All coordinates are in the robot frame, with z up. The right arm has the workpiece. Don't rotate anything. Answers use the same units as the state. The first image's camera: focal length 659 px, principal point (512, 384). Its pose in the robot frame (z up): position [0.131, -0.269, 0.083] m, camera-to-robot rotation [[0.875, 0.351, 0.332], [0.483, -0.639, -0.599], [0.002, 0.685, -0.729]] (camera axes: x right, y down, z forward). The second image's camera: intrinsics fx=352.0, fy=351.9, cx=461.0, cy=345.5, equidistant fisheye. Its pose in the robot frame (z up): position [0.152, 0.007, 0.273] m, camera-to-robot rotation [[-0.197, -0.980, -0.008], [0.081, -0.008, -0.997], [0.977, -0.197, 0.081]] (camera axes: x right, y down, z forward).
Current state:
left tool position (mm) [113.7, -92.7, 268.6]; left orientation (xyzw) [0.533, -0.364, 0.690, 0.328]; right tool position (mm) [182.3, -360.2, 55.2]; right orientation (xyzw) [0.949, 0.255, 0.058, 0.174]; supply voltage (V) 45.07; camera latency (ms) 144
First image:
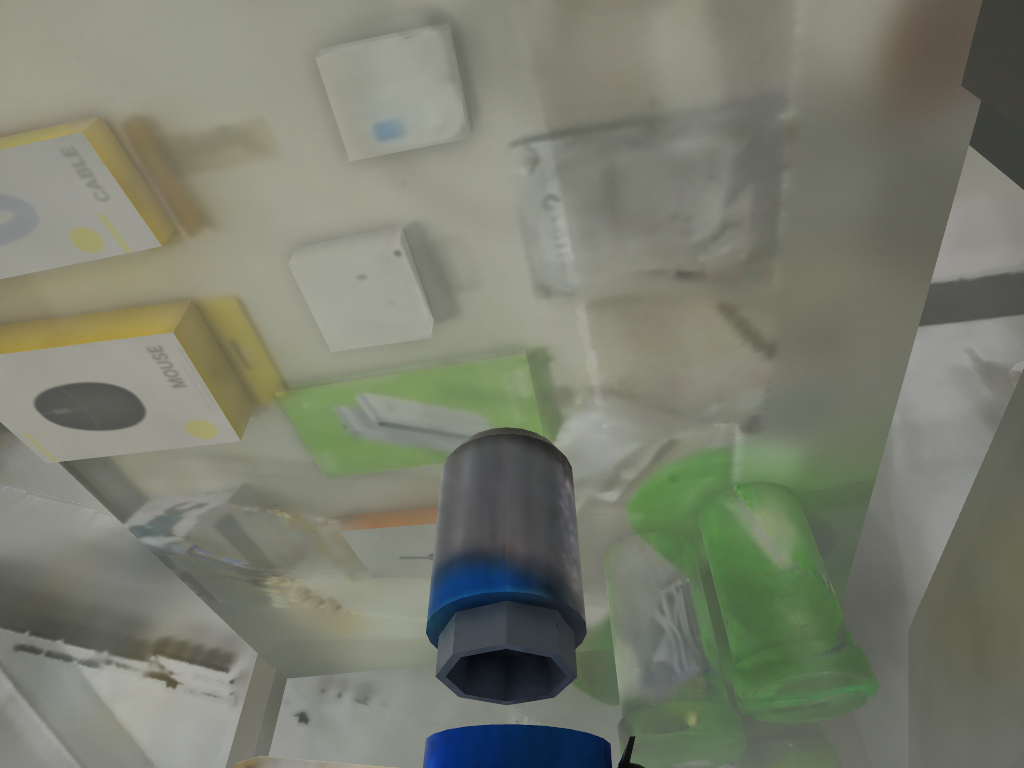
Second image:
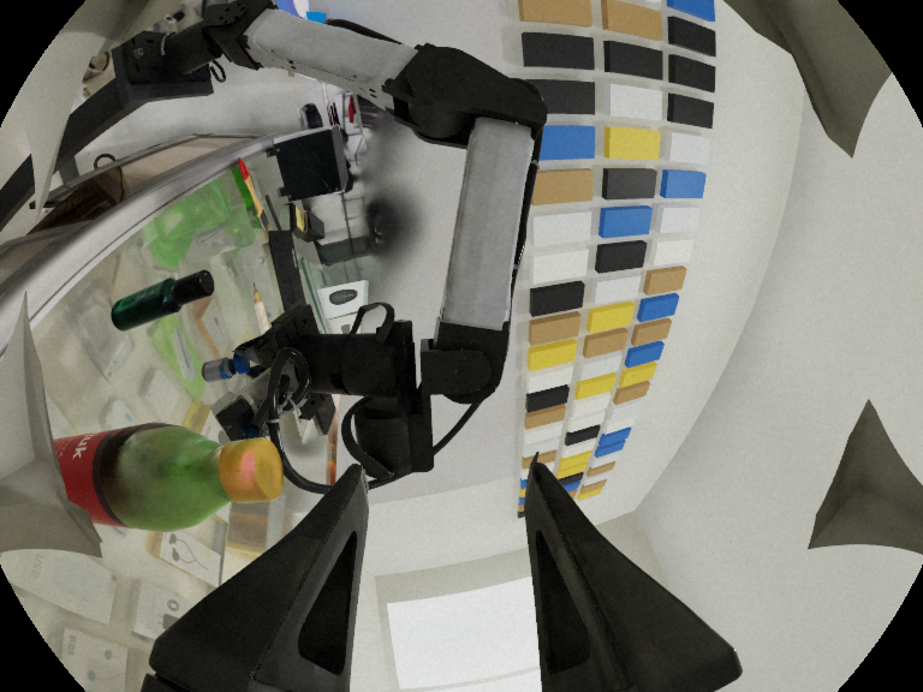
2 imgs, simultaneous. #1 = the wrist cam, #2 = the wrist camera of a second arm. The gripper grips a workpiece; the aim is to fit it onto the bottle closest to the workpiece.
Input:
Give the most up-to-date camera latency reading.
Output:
144 ms
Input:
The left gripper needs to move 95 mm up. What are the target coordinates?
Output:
[113.7, -92.7, 363.6]
